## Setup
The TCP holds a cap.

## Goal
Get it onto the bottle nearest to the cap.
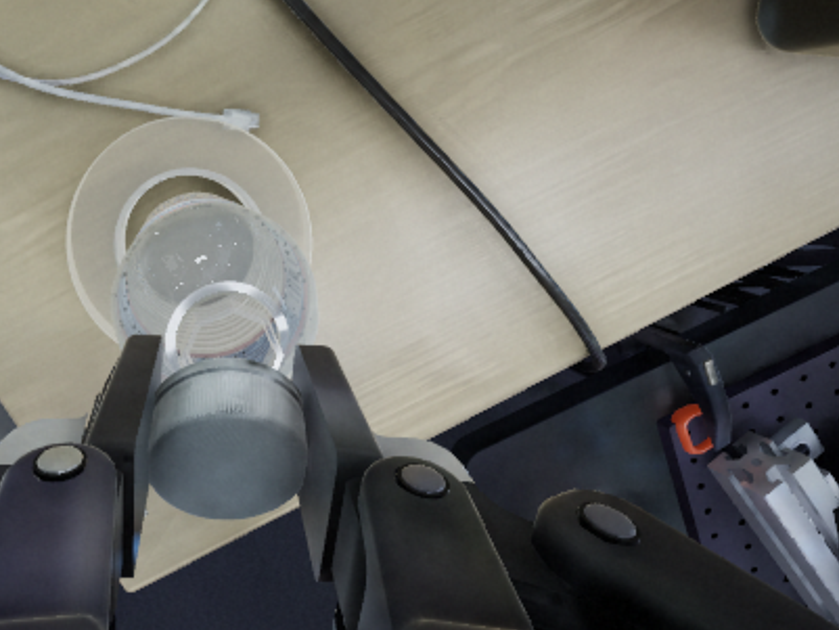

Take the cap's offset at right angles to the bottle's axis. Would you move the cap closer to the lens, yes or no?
Yes
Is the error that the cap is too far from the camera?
Yes
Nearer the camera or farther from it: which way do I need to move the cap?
Nearer the camera.
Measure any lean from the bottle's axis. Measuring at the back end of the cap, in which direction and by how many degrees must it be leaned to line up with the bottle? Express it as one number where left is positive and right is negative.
-10°
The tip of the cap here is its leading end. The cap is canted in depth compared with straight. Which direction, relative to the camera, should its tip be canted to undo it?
Away from the camera
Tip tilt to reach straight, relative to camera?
19° away from the camera.
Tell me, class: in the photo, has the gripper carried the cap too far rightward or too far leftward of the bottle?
It has carried it too far leftward.
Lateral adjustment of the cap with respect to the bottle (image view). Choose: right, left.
Right
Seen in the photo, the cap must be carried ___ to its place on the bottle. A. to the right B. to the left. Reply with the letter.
A
